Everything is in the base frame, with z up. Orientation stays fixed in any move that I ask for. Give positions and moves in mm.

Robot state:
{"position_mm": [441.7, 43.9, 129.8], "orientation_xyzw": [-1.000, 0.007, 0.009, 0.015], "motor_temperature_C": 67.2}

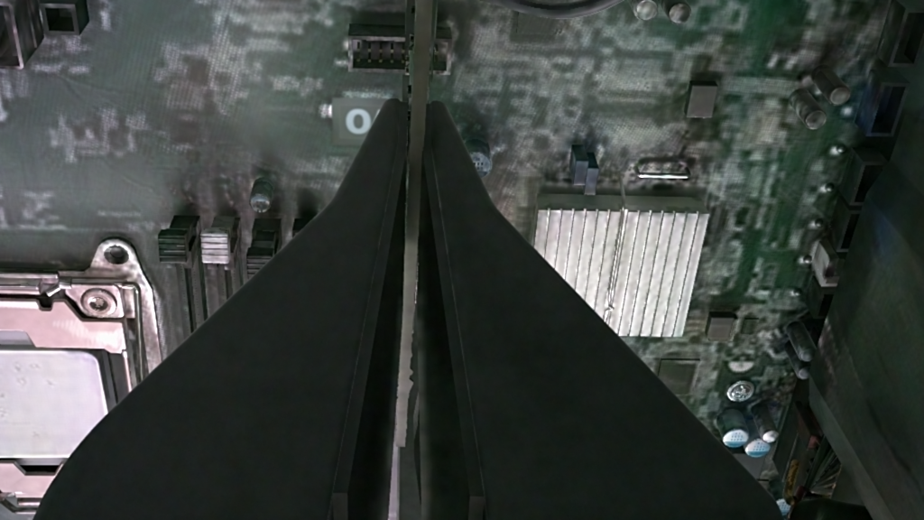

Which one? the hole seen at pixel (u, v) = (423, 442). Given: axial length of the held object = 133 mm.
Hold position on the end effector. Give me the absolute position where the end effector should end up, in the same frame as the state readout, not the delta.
[441.7, 43.9, 129.8]

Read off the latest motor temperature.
67.2 C
